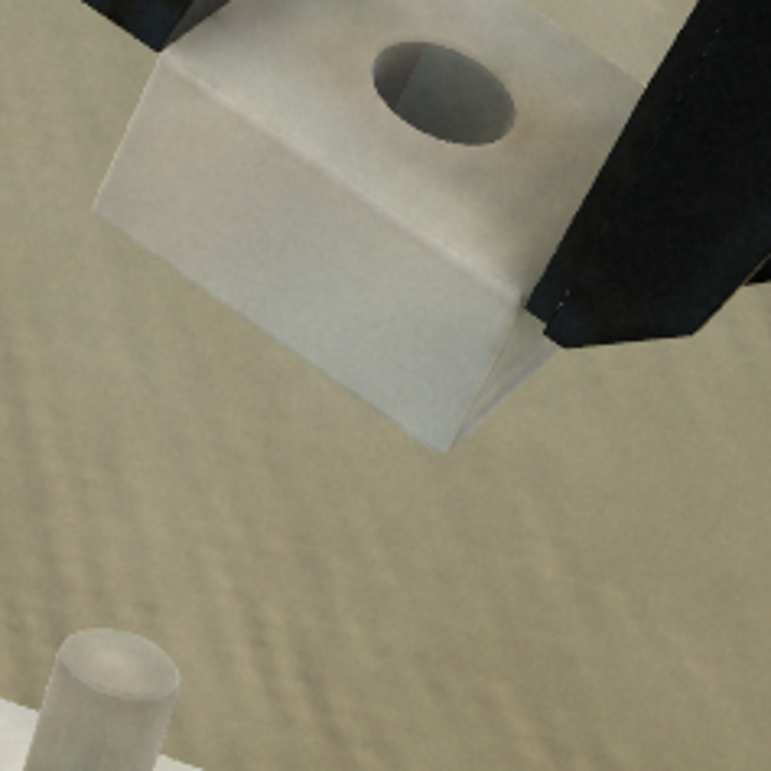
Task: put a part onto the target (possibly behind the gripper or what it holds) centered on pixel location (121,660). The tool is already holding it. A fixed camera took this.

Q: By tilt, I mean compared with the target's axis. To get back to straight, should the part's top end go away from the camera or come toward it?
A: Away

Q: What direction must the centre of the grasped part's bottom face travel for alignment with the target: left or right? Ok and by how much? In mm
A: 7.8 mm left

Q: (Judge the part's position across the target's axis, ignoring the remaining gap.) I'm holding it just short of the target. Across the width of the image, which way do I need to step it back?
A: To the left.

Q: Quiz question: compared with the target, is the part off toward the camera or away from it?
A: Away from it

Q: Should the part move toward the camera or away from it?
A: toward

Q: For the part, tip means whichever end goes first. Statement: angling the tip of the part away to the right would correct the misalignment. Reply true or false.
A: true

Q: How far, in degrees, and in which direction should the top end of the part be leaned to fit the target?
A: 7° to the left

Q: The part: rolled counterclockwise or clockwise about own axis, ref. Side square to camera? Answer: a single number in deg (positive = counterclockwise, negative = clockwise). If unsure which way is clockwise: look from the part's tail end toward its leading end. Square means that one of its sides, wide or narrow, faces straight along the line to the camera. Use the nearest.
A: -14
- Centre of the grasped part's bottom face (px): [364, 250]
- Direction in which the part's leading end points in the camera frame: [-0.30, 0.69, 0.66]
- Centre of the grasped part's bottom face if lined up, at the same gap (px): [252, 233]
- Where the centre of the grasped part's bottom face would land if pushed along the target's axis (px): [230, 674]
